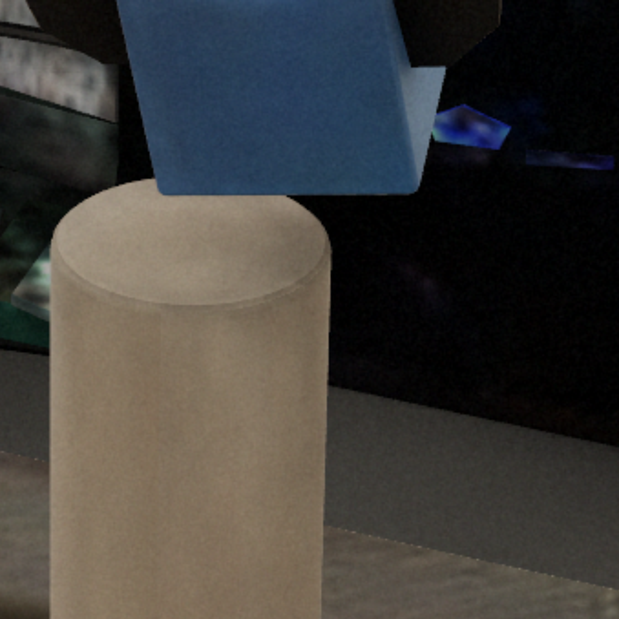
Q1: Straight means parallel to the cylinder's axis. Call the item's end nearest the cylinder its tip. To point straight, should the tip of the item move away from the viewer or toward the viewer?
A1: toward

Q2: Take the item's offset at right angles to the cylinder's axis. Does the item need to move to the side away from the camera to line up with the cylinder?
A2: Yes

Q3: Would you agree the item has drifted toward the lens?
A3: Yes

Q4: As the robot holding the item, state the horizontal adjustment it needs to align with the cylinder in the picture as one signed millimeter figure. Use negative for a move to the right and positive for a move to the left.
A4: +12 mm

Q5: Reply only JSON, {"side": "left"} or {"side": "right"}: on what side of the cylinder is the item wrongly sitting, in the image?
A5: {"side": "right"}

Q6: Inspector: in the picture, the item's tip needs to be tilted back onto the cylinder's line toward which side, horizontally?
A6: Left
